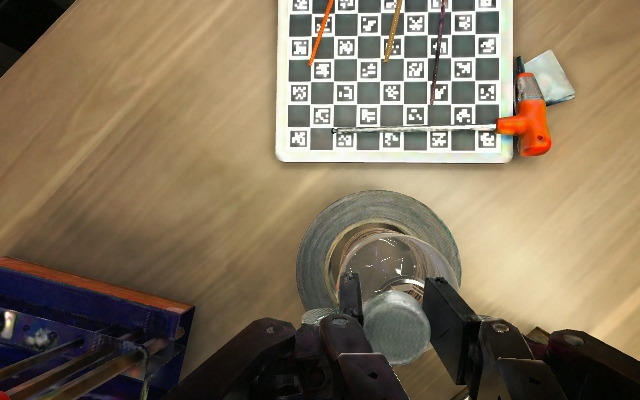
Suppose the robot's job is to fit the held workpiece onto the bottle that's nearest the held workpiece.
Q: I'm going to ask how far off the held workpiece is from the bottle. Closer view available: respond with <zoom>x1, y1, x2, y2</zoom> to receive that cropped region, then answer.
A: <zoom>270, 220, 450, 400</zoom>
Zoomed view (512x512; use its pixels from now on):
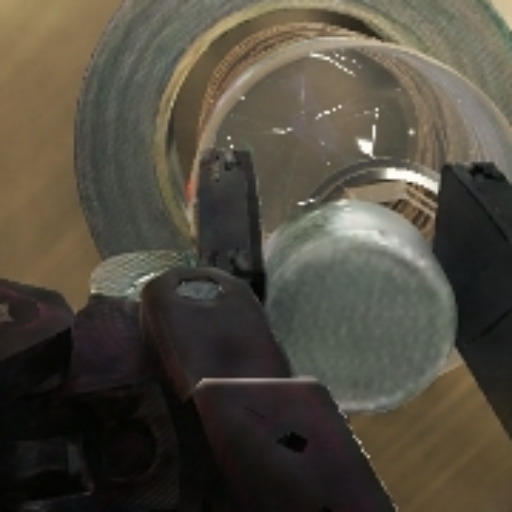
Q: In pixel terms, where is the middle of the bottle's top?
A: [391, 260]
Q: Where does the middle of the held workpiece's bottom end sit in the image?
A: [344, 288]
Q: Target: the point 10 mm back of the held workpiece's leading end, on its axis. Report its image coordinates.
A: [359, 329]
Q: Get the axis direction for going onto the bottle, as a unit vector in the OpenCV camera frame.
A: [0.08, 0.03, 1.00]
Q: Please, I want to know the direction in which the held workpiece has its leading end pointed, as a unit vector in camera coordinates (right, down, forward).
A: [-0.02, -0.25, 0.97]
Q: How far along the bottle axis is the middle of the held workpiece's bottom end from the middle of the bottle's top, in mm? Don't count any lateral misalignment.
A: Hard to tell from nearly end-on: about 12 to 32 mm. A look from the side would settle it.
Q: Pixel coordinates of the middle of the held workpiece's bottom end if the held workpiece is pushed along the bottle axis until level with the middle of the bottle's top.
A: [335, 262]
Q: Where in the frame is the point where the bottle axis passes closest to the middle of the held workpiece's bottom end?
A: [405, 285]
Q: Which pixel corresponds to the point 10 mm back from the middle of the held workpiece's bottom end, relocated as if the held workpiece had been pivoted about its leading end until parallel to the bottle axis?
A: [351, 308]
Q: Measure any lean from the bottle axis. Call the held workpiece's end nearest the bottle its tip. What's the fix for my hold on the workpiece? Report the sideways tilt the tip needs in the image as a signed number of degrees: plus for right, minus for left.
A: 6°
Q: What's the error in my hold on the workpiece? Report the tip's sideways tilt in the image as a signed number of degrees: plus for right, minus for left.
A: -6°
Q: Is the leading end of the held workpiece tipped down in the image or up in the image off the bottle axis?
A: Up
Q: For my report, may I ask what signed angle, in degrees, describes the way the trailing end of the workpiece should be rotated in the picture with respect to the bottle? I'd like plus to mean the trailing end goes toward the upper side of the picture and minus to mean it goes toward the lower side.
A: +16°
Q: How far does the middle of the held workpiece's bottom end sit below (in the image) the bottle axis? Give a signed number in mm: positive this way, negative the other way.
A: 0.5
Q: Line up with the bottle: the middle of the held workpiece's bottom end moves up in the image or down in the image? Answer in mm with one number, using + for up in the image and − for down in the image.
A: 0.5
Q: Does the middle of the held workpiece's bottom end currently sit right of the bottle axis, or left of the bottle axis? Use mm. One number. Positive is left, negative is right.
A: 8.2
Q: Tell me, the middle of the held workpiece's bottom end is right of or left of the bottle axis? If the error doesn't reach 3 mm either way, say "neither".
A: Left
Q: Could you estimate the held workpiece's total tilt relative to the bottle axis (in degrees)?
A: 17 degrees
